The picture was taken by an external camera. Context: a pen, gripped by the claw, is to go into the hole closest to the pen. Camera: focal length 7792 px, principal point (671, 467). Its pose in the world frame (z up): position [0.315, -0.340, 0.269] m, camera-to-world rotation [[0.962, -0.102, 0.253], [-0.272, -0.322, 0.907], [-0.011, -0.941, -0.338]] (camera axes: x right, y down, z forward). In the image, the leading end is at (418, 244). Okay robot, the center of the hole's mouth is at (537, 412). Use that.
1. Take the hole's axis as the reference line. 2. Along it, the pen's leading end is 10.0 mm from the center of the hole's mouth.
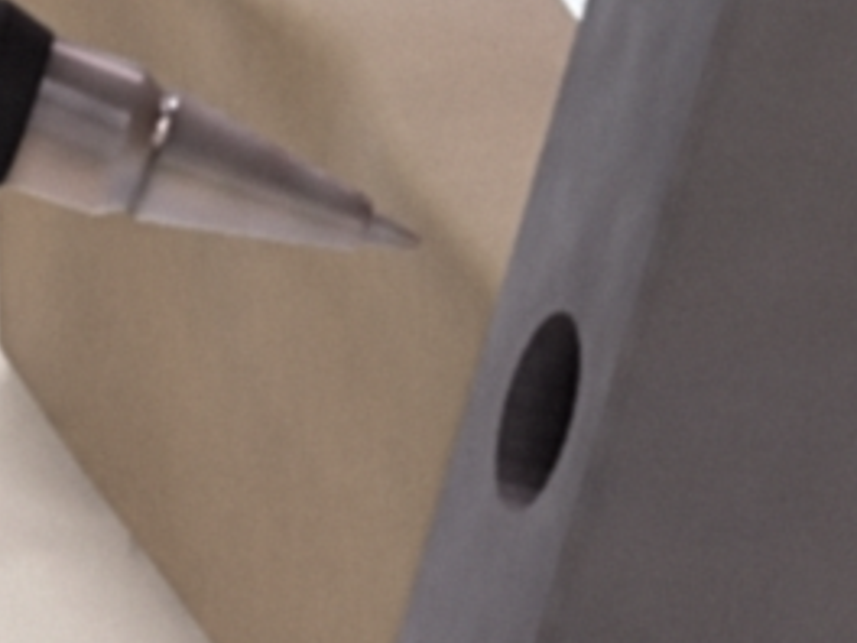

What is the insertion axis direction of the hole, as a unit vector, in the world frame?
[0.94, 0.00, -0.35]
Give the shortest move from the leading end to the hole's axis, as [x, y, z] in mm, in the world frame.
[-2.7, 1.1, -7.1]
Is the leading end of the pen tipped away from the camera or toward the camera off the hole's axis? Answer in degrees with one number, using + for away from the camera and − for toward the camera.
-12
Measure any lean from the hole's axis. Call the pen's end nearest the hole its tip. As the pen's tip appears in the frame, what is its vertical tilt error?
Tip tilted down
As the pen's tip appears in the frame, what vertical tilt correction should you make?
Tip tilted up
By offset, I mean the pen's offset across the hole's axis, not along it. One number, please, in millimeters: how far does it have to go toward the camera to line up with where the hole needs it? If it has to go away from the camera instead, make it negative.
-3 mm
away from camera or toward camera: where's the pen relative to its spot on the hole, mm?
toward camera, 3 mm
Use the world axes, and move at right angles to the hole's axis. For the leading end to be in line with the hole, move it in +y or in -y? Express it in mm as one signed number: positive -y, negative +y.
-1
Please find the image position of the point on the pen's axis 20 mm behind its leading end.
(65, 121)
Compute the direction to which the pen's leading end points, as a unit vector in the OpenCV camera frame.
[0.94, 0.32, 0.15]
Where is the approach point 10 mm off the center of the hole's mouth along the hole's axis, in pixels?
(368, 367)
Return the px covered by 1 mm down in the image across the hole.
18.4
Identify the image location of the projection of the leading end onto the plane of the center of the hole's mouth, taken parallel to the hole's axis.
(588, 289)
